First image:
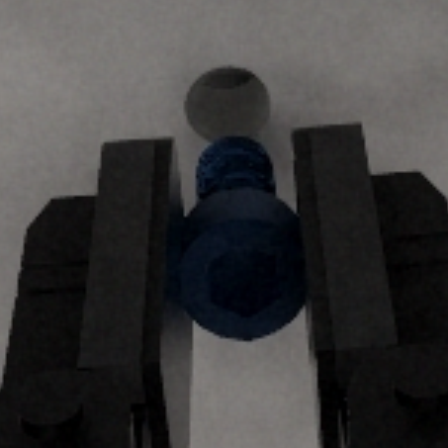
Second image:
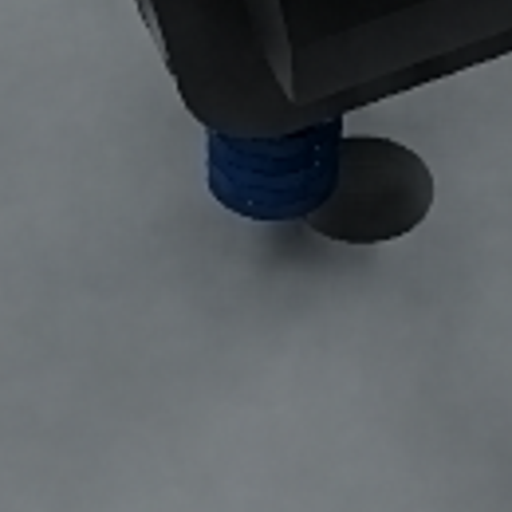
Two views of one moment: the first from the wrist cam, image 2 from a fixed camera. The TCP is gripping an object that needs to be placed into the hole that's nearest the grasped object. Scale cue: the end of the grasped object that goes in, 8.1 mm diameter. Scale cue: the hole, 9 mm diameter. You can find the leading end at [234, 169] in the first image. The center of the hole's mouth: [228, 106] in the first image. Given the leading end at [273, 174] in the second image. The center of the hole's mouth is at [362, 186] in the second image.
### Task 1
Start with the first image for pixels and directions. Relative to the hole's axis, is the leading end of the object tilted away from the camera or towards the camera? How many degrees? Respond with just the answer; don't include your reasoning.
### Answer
Away, 5 deg

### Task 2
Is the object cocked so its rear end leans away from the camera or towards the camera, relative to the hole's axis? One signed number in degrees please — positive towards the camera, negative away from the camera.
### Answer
5

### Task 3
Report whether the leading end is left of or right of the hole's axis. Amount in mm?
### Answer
Right, 0.1 mm

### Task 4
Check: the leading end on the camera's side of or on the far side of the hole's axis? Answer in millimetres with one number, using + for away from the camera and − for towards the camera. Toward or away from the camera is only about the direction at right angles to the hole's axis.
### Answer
5.8

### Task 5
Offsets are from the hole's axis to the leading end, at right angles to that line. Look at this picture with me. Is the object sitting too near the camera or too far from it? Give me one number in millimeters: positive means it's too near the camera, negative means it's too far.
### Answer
-5.8 mm

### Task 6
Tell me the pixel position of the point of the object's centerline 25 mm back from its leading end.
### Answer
[242, 267]

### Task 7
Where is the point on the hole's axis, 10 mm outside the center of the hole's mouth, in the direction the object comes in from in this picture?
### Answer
[231, 148]

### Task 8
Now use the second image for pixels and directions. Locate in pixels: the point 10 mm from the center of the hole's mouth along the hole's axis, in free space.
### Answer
[357, 68]

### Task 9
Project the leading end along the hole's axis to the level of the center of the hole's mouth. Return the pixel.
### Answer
[276, 212]

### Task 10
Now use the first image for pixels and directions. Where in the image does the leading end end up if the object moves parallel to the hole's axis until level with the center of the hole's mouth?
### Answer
[233, 155]
